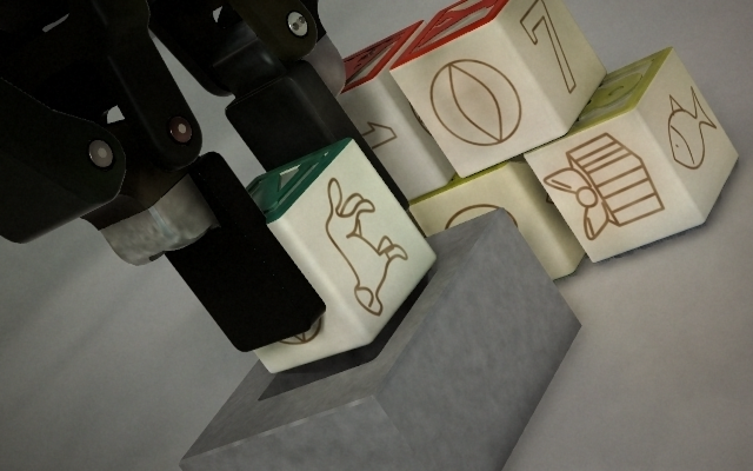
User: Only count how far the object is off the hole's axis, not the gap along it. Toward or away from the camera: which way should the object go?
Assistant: Toward the camera

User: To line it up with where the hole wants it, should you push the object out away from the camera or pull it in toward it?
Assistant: Pull in

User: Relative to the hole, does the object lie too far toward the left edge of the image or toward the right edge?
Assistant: It lies too far toward the right edge.

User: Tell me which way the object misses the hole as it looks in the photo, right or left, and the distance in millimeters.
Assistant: Right, 3.2 millimeters

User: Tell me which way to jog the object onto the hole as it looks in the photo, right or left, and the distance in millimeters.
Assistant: Left, 3.2 millimeters
